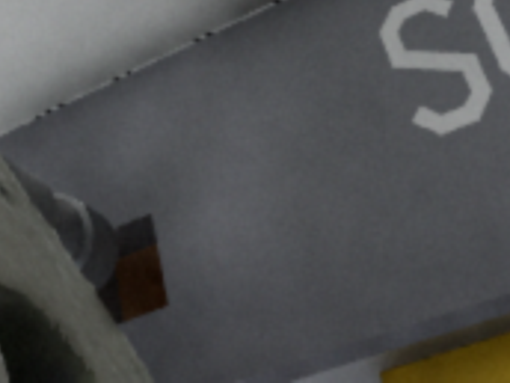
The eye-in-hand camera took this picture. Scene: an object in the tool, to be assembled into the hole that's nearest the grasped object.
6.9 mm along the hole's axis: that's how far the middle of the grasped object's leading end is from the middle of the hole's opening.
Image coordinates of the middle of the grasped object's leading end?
[84, 251]
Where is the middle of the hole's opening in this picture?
[123, 272]
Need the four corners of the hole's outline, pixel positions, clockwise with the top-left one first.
[81, 242], [152, 212], [168, 305], [93, 333]
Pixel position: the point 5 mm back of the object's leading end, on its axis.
[61, 239]
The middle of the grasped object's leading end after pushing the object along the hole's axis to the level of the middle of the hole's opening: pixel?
[125, 274]
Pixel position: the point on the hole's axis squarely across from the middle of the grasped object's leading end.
[82, 249]
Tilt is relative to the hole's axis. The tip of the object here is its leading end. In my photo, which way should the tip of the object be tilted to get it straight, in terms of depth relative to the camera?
Toward the camera
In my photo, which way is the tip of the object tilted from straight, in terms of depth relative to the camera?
Away from the camera
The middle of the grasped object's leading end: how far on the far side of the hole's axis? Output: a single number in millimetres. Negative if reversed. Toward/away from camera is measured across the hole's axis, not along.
-0.4
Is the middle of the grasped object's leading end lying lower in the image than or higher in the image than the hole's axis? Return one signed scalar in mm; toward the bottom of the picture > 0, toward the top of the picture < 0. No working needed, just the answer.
+0.1
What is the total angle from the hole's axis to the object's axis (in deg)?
13.0°
